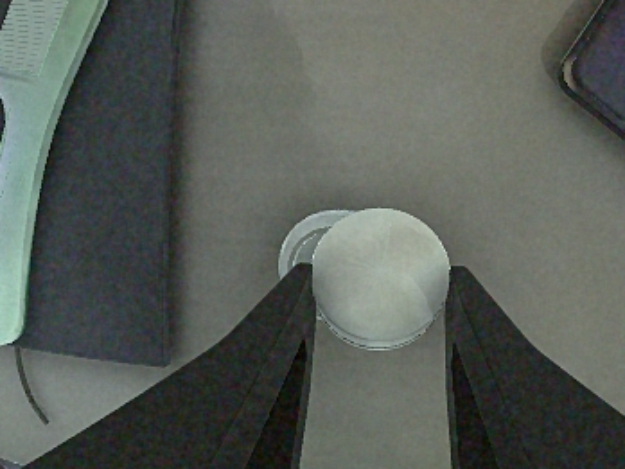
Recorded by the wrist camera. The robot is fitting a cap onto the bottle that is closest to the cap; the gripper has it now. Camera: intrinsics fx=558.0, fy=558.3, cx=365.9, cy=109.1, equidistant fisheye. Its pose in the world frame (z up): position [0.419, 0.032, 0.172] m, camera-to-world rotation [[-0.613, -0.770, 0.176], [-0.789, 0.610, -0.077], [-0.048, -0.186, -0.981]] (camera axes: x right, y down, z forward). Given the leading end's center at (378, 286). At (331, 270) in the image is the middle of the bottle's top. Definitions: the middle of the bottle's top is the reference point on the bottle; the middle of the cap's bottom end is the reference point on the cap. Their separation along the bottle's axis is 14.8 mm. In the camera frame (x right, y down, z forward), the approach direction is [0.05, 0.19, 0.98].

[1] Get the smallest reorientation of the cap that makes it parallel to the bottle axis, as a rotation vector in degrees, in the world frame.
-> [-15, -14, 0]
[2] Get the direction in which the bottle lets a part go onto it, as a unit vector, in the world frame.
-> [0.00, 0.00, -1.00]
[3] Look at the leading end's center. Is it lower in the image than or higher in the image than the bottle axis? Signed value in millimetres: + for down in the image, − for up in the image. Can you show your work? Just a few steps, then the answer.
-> Leading end at (378, 286), bottle at (331, 270)
Gap along the axis ≈ 14.8 mm
Pushed straight on, it lands at (380, 278)
Its miss has a component of 7.0 px down in the image
Scale that way ≈ 4.16 px/mm
Offset = 7.0 / 4.16 = 1.7 mm
=> 1.7
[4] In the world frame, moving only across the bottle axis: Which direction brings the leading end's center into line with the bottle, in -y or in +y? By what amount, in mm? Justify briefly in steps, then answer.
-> Move right ≈ -11.7 mm, along [-0.61, -0.79, 0.00]
Move down in the image ≈ -1.7 mm, along [-0.79, 0.61, 0.00]
y: -11.7 × -0.79 + -1.7 × 0.61 = 8.2 mm
=> +y, 8.2 mm
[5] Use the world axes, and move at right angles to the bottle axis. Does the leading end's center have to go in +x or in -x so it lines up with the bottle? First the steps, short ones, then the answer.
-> Move right ≈ -11.7 mm, along [-0.61, -0.79, 0.00]
Move down in the image ≈ -1.7 mm, along [-0.79, 0.61, 0.00]
x: -11.7 × -0.61 + -1.7 × -0.79 = 8.5 mm
=> +x
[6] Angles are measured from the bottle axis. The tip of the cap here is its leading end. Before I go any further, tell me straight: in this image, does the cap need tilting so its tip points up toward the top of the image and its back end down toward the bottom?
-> Yes
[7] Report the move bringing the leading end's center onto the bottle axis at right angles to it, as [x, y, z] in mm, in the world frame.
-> [8.5, 8.2, 0.0]
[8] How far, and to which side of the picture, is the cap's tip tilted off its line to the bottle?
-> 3° to the left
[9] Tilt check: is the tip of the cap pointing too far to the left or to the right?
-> left
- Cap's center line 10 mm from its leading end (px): (380, 274)
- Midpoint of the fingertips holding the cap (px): (380, 288)
